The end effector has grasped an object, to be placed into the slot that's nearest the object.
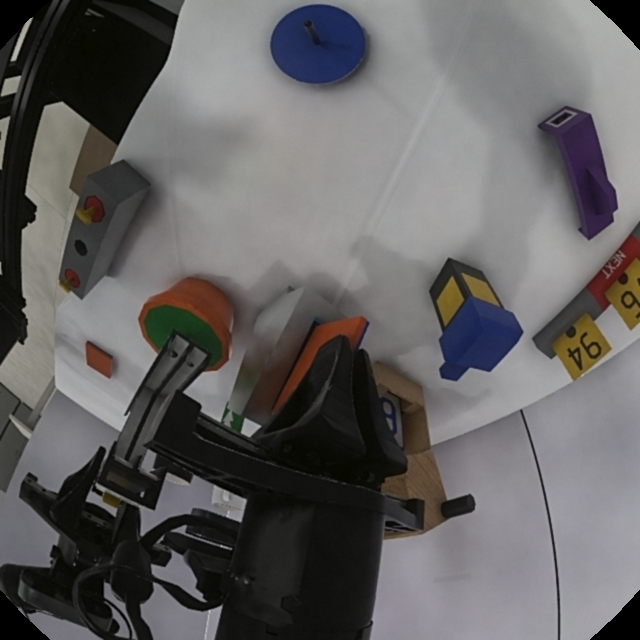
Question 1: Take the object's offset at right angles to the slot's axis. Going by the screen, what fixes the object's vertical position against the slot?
Bring it higher
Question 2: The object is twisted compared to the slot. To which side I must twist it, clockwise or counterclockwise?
Counterclockwise
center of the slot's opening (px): x=298, y=365
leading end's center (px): x=298, y=370
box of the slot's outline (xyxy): [271, 319, 323, 415]
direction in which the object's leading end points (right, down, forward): [-0.55, 0.14, 0.83]
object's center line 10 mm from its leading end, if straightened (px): x=306, y=370
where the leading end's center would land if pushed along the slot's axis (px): x=298, y=370
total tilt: 1°
